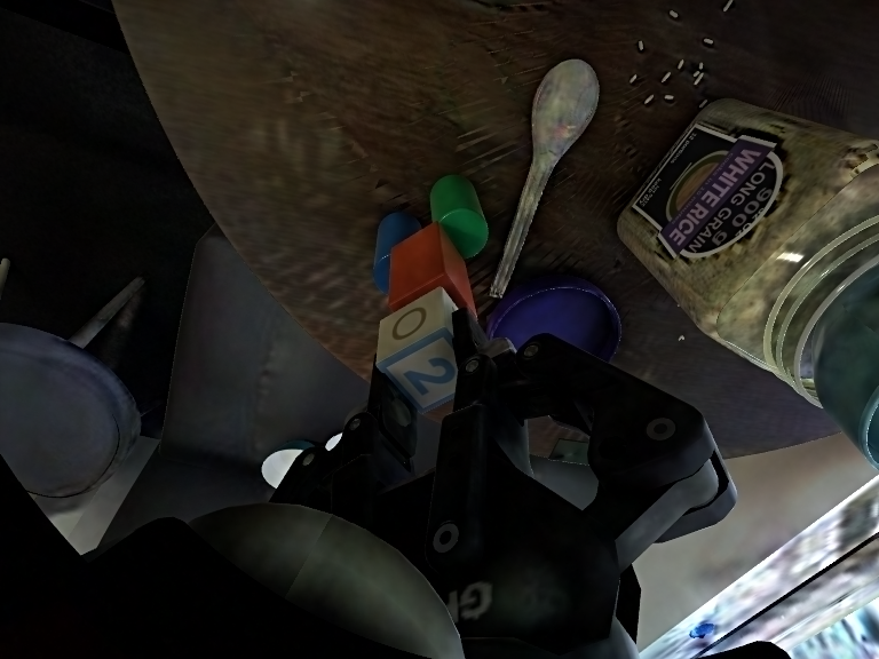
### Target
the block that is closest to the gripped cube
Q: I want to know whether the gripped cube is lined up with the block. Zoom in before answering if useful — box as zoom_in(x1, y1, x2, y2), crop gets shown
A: zoom_in(360, 220, 530, 390)
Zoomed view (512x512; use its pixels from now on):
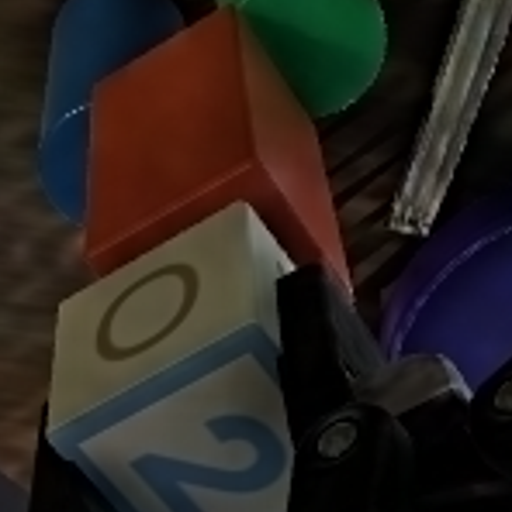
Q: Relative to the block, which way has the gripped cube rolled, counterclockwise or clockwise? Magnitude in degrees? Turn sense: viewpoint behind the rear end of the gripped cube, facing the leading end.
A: 1° counterclockwise
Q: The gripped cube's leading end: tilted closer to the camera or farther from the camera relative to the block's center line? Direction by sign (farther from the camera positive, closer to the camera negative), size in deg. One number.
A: 0
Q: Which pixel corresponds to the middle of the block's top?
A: x=221, y=281
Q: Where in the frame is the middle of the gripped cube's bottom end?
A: x=209, y=325
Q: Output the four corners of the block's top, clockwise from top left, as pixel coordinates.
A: x=78, y=257, x=255, y=156, x=359, y=305, x=190, y=394
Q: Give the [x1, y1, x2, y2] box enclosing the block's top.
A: [78, 156, 359, 394]
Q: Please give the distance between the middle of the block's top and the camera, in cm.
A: 21.5 cm
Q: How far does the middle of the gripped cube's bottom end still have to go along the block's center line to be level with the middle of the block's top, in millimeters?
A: 11.3 mm
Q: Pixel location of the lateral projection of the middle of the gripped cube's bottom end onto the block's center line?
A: x=225, y=324
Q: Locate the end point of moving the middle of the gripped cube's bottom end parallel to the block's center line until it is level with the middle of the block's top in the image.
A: x=206, y=282
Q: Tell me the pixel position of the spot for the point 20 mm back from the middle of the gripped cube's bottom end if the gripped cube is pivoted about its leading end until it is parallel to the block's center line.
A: x=215, y=412
